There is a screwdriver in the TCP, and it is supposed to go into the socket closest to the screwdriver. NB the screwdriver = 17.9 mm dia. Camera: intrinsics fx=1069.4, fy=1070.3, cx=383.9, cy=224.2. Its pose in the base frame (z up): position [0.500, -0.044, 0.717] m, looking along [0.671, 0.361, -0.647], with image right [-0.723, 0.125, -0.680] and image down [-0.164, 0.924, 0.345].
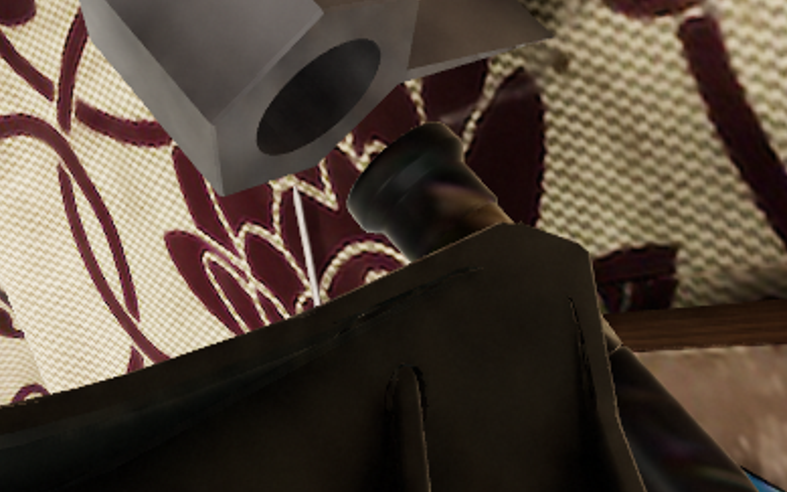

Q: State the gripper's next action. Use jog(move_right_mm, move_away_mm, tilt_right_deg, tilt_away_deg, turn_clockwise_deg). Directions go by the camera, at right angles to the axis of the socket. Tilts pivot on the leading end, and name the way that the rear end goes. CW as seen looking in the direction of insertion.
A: jog(-1.5, -4.2, 0, 0, 0)

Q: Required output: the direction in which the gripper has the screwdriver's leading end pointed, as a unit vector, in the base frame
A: [0.77, -0.64, 0.00]

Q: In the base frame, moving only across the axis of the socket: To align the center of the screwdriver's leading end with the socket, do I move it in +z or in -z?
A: +z

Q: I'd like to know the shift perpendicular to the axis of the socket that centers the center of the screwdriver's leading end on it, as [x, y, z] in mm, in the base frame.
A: [-1.3, -1.5, 4.0]

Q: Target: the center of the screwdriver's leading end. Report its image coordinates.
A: (394, 166)

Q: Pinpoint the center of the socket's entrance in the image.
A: (319, 98)

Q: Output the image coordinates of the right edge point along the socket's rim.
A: (378, 45)

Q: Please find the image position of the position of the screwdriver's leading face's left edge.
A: (346, 209)

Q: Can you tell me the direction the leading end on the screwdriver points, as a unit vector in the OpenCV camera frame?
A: [-0.64, -0.72, 0.28]

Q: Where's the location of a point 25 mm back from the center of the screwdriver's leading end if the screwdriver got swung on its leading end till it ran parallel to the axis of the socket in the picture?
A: (517, 301)

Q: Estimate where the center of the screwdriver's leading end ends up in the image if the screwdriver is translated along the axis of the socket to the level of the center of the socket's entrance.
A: (335, 100)
